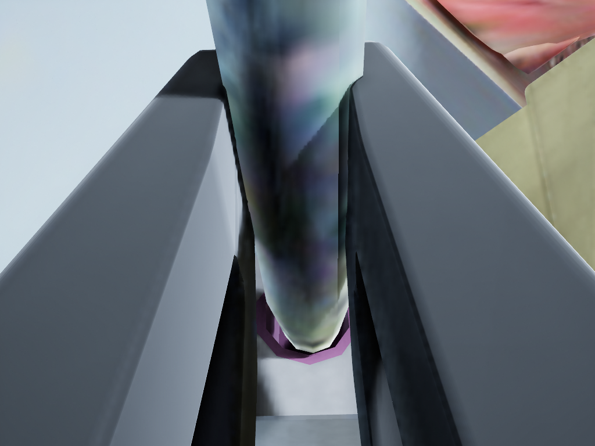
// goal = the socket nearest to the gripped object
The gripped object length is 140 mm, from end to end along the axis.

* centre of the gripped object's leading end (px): (311, 325)
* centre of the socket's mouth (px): (307, 315)
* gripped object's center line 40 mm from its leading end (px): (294, 101)
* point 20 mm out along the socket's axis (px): (316, 211)
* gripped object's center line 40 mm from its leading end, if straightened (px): (340, 45)
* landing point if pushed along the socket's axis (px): (310, 336)
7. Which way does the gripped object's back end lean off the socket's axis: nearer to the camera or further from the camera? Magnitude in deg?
nearer, 8 deg
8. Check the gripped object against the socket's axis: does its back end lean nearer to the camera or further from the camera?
nearer
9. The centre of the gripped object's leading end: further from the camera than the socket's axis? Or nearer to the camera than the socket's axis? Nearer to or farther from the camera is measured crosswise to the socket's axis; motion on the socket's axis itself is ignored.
nearer
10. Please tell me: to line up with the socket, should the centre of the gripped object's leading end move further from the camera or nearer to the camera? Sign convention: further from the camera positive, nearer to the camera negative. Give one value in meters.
0.0029
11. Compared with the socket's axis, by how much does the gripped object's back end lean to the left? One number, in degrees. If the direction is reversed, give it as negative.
4
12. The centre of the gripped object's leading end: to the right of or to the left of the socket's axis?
right
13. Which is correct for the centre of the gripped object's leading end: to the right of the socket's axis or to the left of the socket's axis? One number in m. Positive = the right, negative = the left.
0.0006
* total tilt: 9 deg
